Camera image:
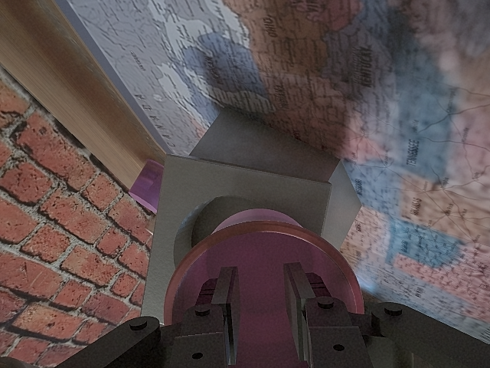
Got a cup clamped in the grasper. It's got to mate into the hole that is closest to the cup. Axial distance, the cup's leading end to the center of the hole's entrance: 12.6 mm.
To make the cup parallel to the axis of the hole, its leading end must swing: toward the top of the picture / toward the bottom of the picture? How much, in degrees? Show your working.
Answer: Leading end at (259, 262)
50 mm back along its center line: (263, 315)
If it were straight, that would be at (241, 299)
The difference has a component of 16.2 px toward the bottom of the picture
At about 2.71 px/mm, that's 16.2 / 2.71 = 6.0 mm
Its tail end leans asin(6.0 / 50) = 7° that way, so its leading end points toward the top of the picture
Final answer: Down, 7 degrees
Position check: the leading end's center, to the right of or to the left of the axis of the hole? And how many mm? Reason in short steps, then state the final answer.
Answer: Leading end at (259, 262), hole at (231, 256)
Gap along the axis ≈ 12.6 mm
Pushed straight in, it lands at (262, 256)
Its miss has a component of 31.1 px to the right
Scale that way ≈ 1.84 px/mm
Offset = 31.1 / 1.84 = 16.9 mm
Final answer: Right, 16.9 mm
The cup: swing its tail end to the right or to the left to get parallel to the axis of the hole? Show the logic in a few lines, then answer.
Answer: Leading end at (259, 262)
50 mm back along its center line: (263, 315)
If it were straight, that would be at (241, 299)
The difference has a component of 21.1 px to the right
At about 2.73 px/mm, that's 21.1 / 2.73 = 7.7 mm
Its tail end leans asin(7.7 / 50) = 9° that way, so its leading end points to the left
Final answer: Left
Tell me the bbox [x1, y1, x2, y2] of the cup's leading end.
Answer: [203, 208, 315, 314]
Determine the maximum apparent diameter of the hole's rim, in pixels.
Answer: 123 px
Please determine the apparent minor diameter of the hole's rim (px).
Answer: 117 px
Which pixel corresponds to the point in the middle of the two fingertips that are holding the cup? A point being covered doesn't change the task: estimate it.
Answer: (262, 292)
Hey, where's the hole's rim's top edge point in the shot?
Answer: (231, 195)
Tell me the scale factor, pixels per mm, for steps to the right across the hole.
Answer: 1.8
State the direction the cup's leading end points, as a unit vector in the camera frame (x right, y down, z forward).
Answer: [0.01, -0.17, 0.99]
